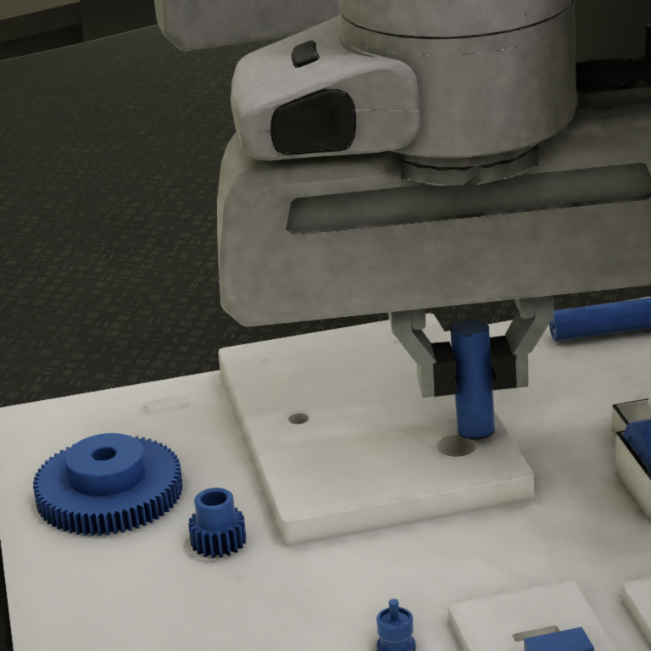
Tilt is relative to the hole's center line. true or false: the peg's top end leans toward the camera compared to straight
false
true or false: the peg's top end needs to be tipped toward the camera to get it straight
true
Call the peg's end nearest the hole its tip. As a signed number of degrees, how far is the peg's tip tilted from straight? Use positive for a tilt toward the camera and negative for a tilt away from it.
+4°
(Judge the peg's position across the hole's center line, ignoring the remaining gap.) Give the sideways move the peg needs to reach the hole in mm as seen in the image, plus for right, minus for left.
-8.5 mm
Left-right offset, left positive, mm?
-8.5 mm
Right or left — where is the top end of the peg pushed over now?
It is pushed over to the left.
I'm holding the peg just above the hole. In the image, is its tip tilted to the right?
Yes
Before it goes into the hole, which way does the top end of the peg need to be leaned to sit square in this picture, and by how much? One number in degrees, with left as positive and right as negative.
-2°
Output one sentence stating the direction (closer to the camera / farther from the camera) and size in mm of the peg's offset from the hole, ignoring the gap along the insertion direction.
The peg is 8.2 mm farther from the camera.
